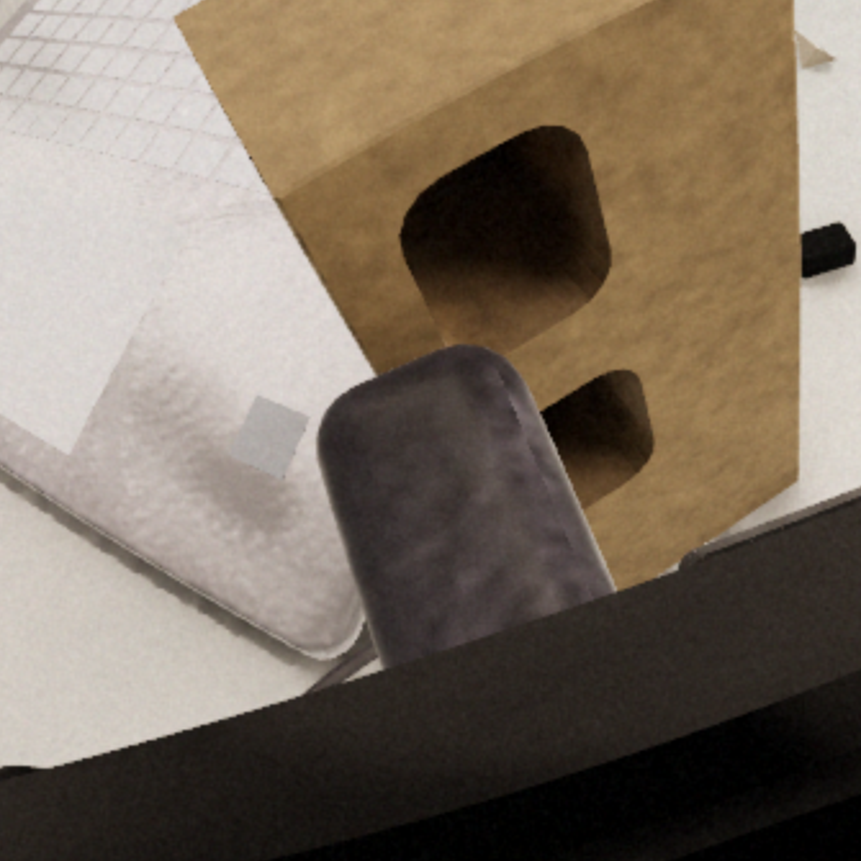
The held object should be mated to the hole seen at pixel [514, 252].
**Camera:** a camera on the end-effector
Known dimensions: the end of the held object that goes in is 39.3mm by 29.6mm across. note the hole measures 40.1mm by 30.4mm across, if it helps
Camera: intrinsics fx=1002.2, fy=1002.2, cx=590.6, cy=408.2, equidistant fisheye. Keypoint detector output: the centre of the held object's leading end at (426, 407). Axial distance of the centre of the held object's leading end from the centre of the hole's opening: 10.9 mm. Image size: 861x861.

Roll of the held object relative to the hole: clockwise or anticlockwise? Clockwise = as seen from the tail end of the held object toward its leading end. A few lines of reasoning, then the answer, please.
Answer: Across its leading end, its midline runs from (360, 436) to (493, 379)
Matched to the hole, that would run from (359, 435) to (494, 380)
So it's rolled about 2° anticlockwise
So: Anticlockwise
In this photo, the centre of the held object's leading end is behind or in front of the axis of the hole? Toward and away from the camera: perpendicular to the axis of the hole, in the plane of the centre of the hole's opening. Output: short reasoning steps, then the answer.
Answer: Leading end at (426, 407), hole at (514, 252)
Gap along the axis ≈ 10.9 mm
Pushed straight in, it lands at (395, 359)
Its miss has a component of 16.7 px away from the viewer
Scale that way ≈ 4.45 px/mm
Offset = 16.7 / 4.45 = 3.8 mm
So: Behind
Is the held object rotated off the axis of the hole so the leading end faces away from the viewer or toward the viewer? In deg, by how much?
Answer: 6° toward
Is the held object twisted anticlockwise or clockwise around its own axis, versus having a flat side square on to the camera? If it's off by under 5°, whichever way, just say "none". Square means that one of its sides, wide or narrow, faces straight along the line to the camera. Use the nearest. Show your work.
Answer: Across its leading end, its midline runs from (360, 436) to (493, 379)
Square to the camera, that would run from (358, 432) to (495, 383)
So it's rolled about 7° anticlockwise
So: Anticlockwise
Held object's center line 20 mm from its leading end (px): (470, 529)
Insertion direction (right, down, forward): [-0.52, -0.66, 0.54]
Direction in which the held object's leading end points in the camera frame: [-0.37, -0.82, 0.44]
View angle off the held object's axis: 60°
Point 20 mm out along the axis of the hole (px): (584, 336)
